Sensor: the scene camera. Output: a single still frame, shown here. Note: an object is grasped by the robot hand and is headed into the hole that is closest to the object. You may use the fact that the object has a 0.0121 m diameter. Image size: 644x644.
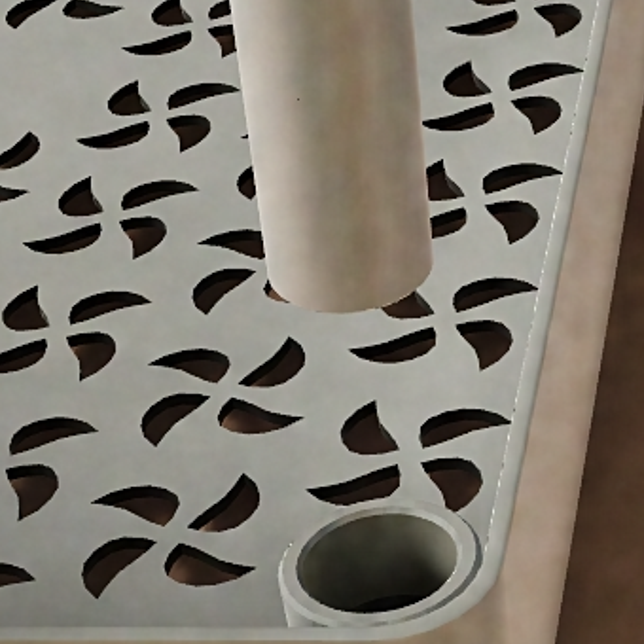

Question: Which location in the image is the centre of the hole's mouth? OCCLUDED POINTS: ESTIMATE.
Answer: (378, 559)
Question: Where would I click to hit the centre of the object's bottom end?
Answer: (351, 268)
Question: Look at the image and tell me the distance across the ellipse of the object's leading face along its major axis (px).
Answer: 166
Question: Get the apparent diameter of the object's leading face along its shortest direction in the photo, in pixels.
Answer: 91
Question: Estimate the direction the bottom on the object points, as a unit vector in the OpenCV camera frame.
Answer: [0.11, 0.74, 0.66]
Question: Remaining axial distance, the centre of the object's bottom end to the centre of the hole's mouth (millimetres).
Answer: 24.2 mm
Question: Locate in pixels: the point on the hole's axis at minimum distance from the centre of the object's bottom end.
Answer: (331, 300)
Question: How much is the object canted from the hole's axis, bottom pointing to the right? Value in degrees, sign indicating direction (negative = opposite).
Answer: -3
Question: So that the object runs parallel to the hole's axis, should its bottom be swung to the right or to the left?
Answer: right
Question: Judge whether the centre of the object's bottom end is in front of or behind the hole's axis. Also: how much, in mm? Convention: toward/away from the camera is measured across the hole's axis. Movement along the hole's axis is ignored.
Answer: 3.8 mm behind
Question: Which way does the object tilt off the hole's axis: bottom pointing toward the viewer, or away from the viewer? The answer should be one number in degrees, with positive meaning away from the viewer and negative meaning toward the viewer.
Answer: +2
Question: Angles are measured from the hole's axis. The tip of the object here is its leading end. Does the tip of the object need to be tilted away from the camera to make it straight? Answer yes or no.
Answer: no
